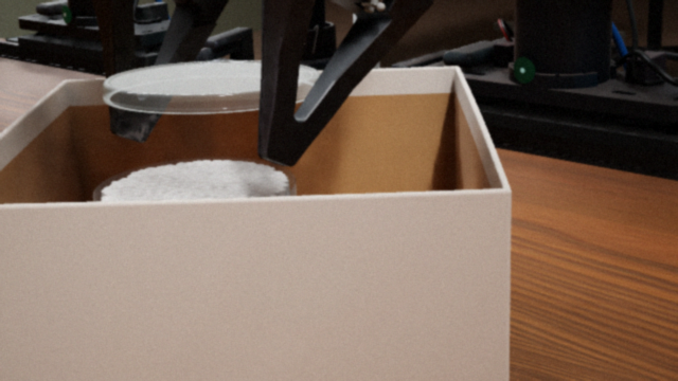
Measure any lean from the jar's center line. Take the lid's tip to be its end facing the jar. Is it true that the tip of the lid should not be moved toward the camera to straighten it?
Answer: Yes
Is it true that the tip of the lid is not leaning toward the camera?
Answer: No
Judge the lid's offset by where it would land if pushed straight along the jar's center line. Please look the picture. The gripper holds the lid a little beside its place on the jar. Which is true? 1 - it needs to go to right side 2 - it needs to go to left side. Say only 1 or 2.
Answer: 2
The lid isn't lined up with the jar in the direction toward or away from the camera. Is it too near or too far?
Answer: Too far
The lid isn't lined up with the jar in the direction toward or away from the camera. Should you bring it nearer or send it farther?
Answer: Nearer
